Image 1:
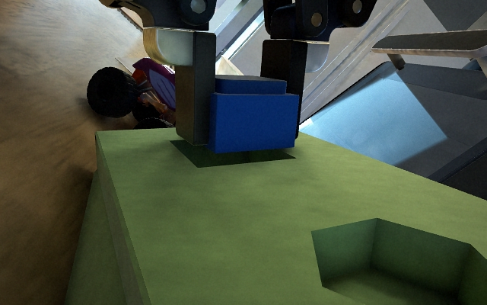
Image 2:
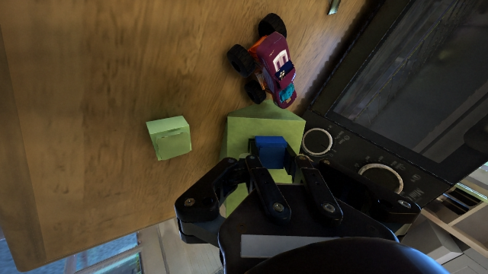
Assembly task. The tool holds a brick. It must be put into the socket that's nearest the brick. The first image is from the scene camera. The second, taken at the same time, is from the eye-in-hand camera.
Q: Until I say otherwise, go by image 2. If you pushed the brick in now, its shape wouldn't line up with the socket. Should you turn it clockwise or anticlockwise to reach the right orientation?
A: Turn it clockwise.

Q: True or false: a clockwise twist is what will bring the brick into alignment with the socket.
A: True

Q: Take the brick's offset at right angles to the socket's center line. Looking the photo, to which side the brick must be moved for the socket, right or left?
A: Left

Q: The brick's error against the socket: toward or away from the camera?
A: Toward
